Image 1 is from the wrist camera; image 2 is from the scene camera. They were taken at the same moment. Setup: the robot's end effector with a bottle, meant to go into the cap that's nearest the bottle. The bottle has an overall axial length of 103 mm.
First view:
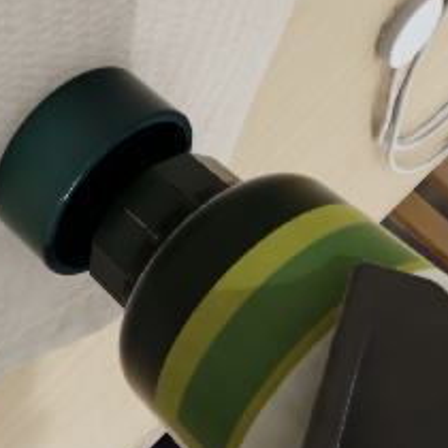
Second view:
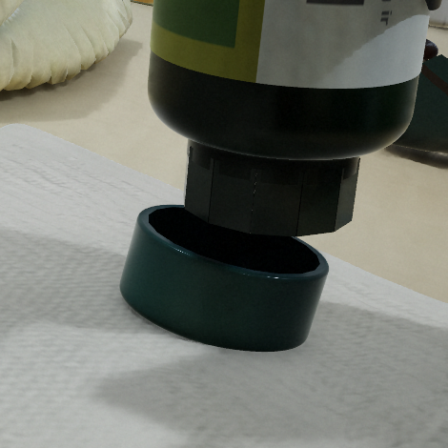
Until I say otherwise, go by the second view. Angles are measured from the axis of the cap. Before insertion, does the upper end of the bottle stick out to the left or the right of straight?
left
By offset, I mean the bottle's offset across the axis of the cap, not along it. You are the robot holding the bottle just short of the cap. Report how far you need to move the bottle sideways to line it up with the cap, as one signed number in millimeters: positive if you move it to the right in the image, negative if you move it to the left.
-4.3 mm
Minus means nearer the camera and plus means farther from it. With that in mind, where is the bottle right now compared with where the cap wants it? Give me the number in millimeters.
+1.9 mm
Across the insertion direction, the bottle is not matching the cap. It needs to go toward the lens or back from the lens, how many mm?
Toward the lens, 1.9 mm.
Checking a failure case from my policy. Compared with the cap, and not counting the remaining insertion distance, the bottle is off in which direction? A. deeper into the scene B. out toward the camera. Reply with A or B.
A
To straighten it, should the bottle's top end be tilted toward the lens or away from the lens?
Away from the lens, 4 degrees.
